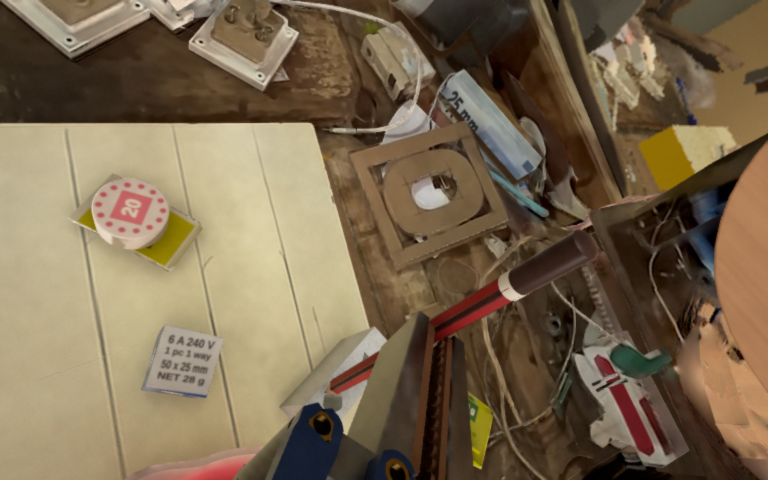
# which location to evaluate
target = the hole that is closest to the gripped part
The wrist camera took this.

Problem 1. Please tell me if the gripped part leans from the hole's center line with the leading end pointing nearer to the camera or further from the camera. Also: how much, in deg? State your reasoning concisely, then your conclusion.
Leading end at (325, 392)
50 mm back along its center line: (369, 367)
If it were straight, that would be at (367, 386)
The difference has a component of 4.6 px further from the camera
At about 2.18 px/mm, that's 4.6 / 2.18 = 2.1 mm
Its back end leans asin(2.1 / 50) = 2° that way, so its leading end points nearer to the camera
So: Nearer, 2°

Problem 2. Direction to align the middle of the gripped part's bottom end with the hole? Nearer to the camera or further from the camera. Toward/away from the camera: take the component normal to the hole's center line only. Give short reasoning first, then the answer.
Leading end at (325, 392), hole at (332, 401)
Gap along the axis ≈ 0.9 mm
Pushed straight in, it lands at (324, 392)
Its miss has a component of 7.8 px nearer to the camera
Scale that way ≈ 1.88 px/mm
Offset = 7.8 / 1.88 = 4.1 mm
So: Further

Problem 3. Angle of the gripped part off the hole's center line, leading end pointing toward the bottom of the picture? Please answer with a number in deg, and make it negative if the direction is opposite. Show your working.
Leading end at (325, 392)
50 mm back along its center line: (369, 367)
If it were straight, that would be at (367, 386)
The difference has a component of 19.2 px toward the top of the picture
At about 2.52 px/mm, that's 19.2 / 2.52 = 7.6 mm
Its back end leans asin(7.6 / 50) = 9° that way, so its leading end points toward the bottom of the picture
So: +9
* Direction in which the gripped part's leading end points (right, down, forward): [-0.47, 0.47, 0.75]
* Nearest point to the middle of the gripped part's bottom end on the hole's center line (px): (333, 401)
